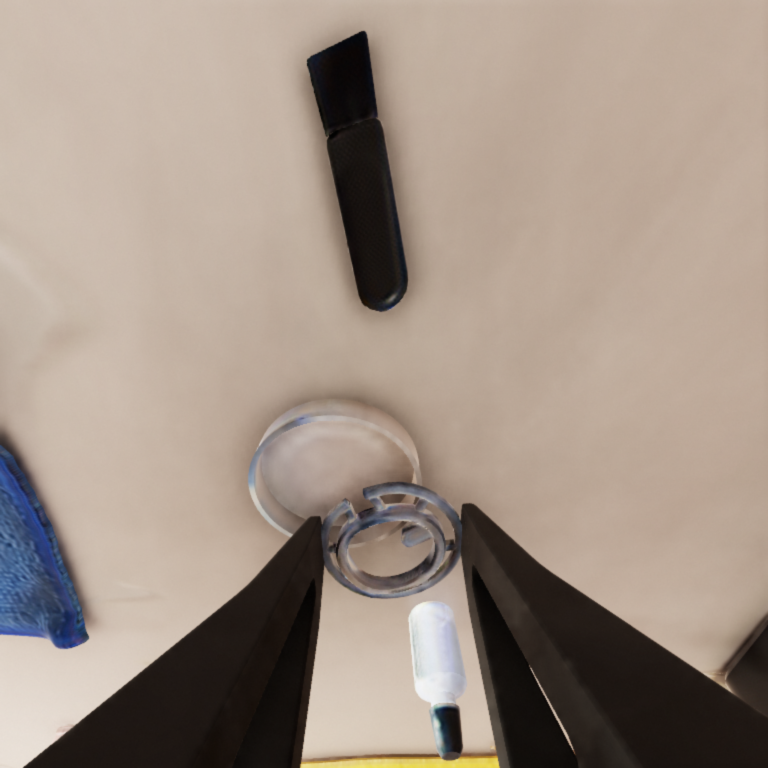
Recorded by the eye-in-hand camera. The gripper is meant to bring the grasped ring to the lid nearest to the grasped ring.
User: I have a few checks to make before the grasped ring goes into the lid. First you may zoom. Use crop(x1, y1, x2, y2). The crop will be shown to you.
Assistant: crop(90, 298, 560, 768)
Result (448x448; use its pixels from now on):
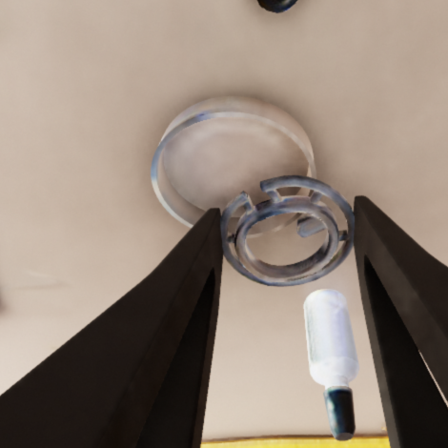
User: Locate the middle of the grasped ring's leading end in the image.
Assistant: x=284, y=230
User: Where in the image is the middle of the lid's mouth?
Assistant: x=234, y=181
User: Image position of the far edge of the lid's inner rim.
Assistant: x=233, y=235
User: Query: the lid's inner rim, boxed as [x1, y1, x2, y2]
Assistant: [156, 116, 311, 235]
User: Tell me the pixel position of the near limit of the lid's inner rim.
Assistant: x=235, y=116
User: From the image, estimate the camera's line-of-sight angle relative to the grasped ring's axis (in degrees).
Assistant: 45°
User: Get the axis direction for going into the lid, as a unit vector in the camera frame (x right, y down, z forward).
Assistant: [-0.01, -0.47, 0.88]
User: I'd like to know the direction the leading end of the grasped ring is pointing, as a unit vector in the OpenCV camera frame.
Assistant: [-0.01, -0.41, 0.91]
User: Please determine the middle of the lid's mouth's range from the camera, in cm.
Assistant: 11.7 cm
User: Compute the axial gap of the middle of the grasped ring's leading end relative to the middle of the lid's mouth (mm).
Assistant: 9 mm
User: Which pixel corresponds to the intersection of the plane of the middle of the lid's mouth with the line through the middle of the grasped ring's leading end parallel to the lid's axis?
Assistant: x=284, y=207
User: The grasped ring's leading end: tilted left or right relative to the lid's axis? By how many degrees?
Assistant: 0°
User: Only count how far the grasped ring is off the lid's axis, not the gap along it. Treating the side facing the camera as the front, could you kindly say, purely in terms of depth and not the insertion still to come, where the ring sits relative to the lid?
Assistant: Behind it
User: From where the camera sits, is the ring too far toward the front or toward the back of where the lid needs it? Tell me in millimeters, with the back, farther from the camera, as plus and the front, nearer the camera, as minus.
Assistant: +9 mm
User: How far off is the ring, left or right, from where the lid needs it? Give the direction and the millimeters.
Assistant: 15 mm right
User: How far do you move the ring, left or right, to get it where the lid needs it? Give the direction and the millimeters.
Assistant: 15 mm left
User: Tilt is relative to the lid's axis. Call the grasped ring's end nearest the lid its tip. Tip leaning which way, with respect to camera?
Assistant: Away from the camera.
